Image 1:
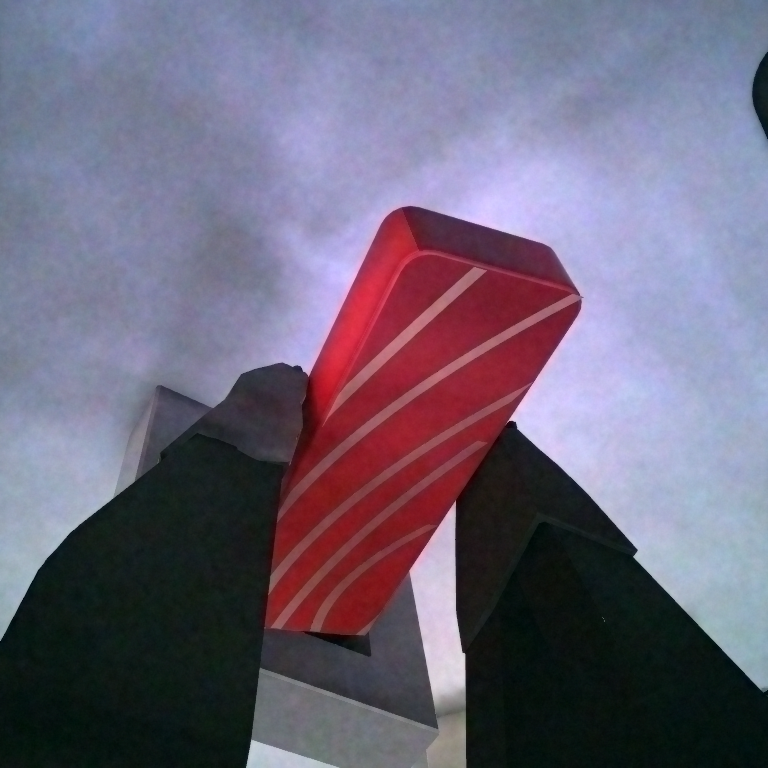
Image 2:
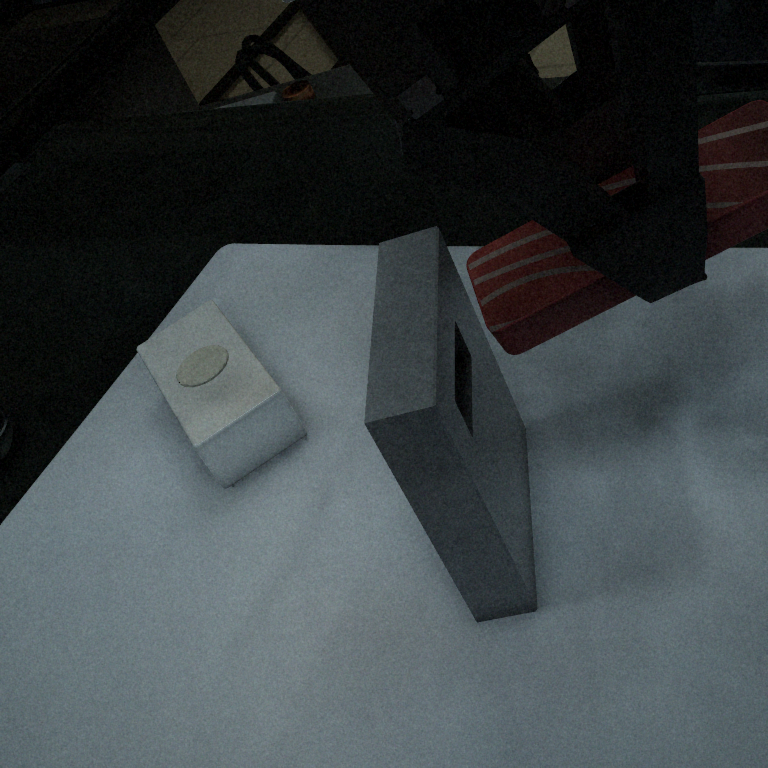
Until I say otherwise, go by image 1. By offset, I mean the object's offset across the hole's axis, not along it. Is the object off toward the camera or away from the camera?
toward the camera
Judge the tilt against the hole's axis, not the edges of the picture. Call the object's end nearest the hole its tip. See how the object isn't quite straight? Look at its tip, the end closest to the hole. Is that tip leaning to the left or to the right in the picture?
Right
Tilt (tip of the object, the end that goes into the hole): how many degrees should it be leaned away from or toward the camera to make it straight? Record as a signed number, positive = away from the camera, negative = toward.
-12°
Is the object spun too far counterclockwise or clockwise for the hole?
Counterclockwise
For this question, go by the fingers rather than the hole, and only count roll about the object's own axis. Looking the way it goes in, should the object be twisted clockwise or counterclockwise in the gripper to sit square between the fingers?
It should be twisted clockwise in the gripper.
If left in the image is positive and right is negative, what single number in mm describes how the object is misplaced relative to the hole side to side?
+2.3 mm
